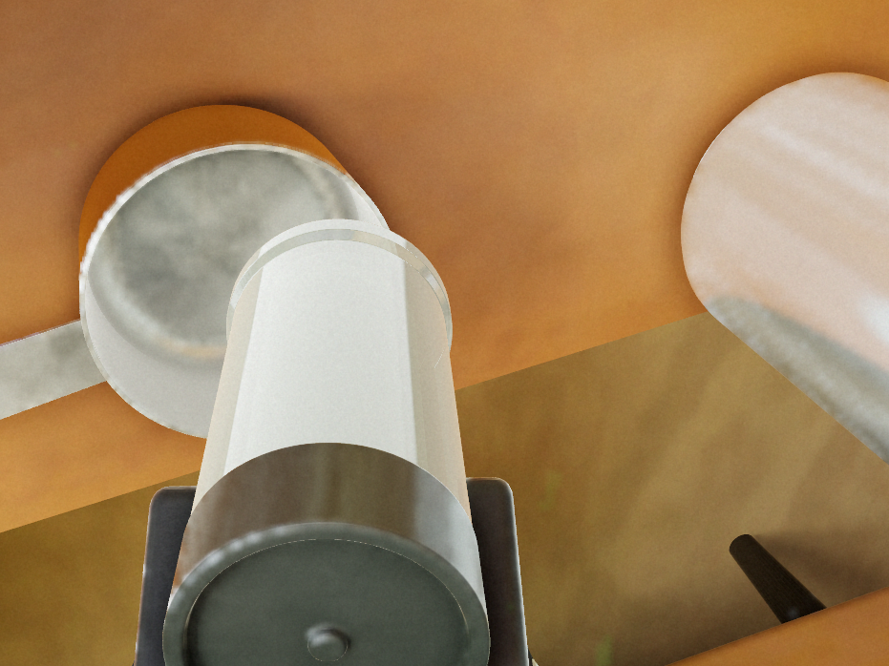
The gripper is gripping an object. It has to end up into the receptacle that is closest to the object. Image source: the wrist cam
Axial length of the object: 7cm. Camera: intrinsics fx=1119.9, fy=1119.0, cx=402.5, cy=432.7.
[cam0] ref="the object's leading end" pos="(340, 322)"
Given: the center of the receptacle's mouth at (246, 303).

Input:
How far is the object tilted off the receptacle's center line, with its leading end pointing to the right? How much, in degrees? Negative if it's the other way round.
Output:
14
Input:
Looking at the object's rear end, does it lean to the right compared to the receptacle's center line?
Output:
no
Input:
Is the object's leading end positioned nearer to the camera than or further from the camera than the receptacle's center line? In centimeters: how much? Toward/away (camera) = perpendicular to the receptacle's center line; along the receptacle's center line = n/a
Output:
nearer, 0.33 cm
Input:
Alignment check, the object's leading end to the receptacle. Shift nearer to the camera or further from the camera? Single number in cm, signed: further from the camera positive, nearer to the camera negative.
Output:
0.33
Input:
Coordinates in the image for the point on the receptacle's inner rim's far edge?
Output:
(303, 421)
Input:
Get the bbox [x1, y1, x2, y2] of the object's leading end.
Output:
[228, 218, 449, 415]
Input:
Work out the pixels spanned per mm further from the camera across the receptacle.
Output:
5.4
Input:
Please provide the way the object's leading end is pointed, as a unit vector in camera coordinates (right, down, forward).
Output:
[-0.03, -0.54, 0.84]
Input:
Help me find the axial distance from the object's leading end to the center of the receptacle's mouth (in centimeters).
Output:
2.55 cm
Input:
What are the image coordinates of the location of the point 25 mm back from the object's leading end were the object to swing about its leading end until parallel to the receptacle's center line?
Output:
(383, 403)
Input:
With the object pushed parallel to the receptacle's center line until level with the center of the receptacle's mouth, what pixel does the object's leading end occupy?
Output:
(305, 257)
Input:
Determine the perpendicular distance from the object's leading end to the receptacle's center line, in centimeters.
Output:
1.27 cm
